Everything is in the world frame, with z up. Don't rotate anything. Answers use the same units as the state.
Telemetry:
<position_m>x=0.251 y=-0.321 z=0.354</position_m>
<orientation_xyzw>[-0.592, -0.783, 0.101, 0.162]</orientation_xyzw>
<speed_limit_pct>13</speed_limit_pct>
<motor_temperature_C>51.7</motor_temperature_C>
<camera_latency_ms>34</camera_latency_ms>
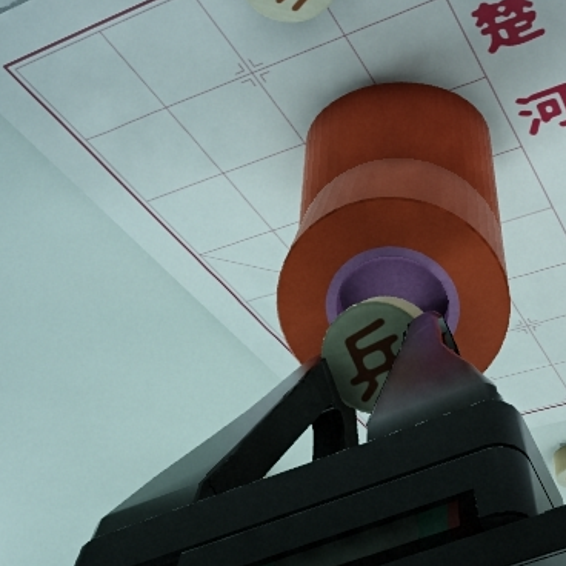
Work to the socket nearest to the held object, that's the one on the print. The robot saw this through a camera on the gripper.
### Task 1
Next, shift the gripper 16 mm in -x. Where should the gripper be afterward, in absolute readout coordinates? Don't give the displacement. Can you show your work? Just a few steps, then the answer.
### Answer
Now at x=0.251 y=-0.321 z=0.354
Move by x=-0.016 y=0.000 z=0.000
x: 0.251 - 0.016 = 0.235
y: -0.321 + 0.000 = -0.321
z: 0.354 + 0.000 = 0.354
So: x=0.235 y=-0.321 z=0.354
